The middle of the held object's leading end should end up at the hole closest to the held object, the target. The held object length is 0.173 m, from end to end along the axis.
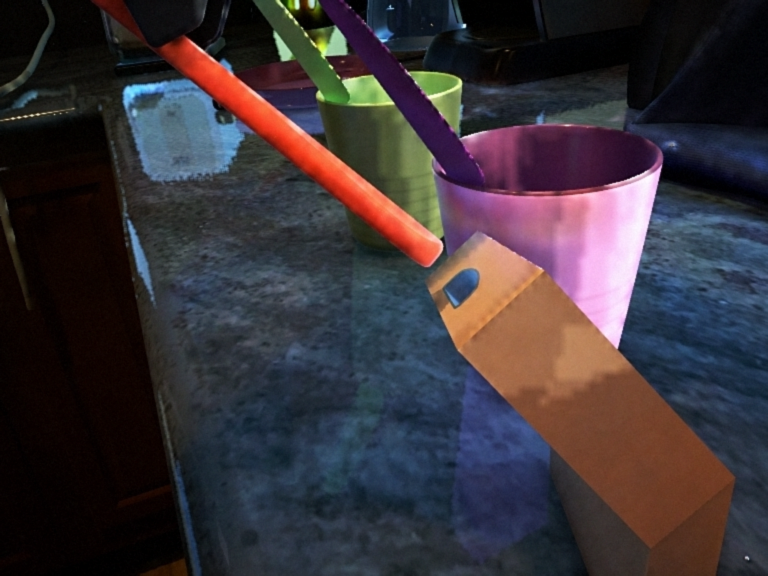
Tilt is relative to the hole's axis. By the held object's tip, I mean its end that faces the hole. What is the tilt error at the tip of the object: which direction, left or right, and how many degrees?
Right, 8°
